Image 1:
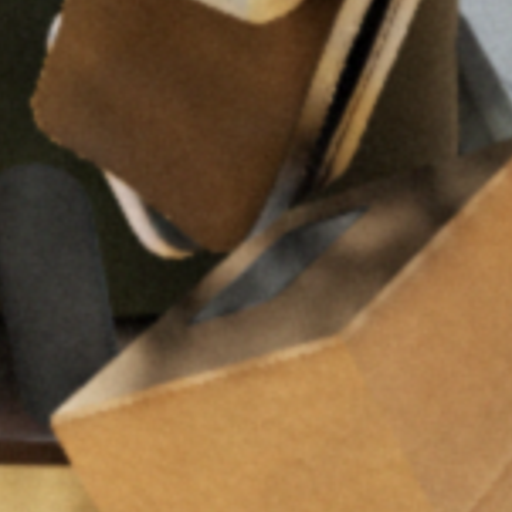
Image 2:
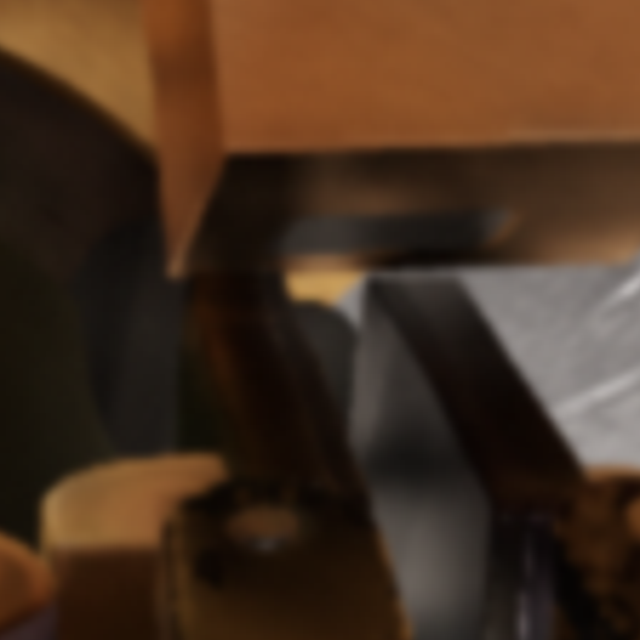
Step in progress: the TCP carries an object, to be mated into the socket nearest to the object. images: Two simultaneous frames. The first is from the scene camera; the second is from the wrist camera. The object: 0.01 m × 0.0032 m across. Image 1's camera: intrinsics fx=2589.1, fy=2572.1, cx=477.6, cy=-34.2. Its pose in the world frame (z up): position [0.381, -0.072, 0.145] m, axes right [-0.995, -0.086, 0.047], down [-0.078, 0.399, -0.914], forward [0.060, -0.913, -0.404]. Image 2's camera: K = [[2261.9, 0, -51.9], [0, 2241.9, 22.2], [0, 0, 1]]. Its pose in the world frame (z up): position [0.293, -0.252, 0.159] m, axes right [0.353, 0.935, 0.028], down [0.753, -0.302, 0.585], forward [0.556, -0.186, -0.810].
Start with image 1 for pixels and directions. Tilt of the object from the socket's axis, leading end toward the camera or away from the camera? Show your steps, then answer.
Leading end at [203, 246]
10 mm back along its center line: [152, 145]
If it were straight, that would be at [150, 147]
The difference has a component of 1.1 px away from the camera
At about 1.93 px/mm, that's 1.1 / 1.93 = 0.6 mm
Its rear end leans asin(0.6 / 10) = 3° that way, so its leading end points toward the camera
=> toward

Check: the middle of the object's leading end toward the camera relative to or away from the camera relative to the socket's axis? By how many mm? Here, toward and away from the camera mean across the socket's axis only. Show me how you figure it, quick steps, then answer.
Image 1: leading end at [203, 246], socket at [279, 264]
Image 2: leading end at [296, 301], socket at [392, 233]
Let g be the gap along the axis, d the offset away from image 1's camera, and s the offset to the right in image 1
s ≈ -5.0 mm
In image 1 it looks 4.5 mm out along the axis: 0.97 g + 0.23 d = 4.5
In image 2 it looks -7.9 mm across the axis (right is positive): -0.89 d - 0.46 s = -7.9
Solving: g = 1.9 mm, d = 11.5 mm
=> 11.5 mm away

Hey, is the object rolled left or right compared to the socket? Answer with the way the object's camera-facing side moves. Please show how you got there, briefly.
Across its leading end, its midline runs from [172, 267] to [234, 226]
Matched to the socket, that would run from [178, 265] to [228, 228]
So it's rolled about 13° left
=> left
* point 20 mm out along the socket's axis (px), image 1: [168, 54]
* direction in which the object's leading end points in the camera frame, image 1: [0.43, 0.90, 0.11]
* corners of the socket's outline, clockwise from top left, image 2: [295, 218], [516, 210], [485, 247], [274, 254]
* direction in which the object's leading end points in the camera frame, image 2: [0.01, -0.93, 0.37]
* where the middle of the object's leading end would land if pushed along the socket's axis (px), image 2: [293, 278]
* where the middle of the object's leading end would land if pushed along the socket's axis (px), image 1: [213, 265]
